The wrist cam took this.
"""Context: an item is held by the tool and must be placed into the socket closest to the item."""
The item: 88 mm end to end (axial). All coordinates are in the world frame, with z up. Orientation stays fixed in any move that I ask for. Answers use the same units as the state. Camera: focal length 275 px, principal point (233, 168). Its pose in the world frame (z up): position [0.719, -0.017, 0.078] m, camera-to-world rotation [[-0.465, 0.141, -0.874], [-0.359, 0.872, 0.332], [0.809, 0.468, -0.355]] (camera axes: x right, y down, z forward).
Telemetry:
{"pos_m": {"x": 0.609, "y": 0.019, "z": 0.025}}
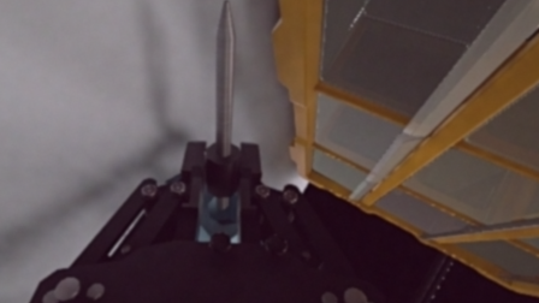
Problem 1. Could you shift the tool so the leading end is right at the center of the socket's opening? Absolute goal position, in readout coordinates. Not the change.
{"x": 0.607, "y": 0.019, "z": 0.027}
